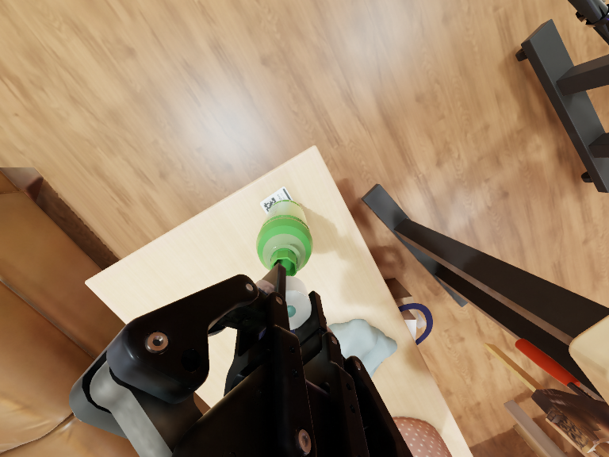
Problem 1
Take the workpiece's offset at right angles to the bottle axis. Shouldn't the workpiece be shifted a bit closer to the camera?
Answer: Yes

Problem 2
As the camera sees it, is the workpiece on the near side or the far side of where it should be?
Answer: the far side

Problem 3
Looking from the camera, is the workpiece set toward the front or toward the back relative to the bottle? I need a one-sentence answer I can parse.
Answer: It is set toward the back.

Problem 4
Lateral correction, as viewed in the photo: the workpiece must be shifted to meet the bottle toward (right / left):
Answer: Left

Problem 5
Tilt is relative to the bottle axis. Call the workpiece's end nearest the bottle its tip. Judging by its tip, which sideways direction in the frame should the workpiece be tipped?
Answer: Right
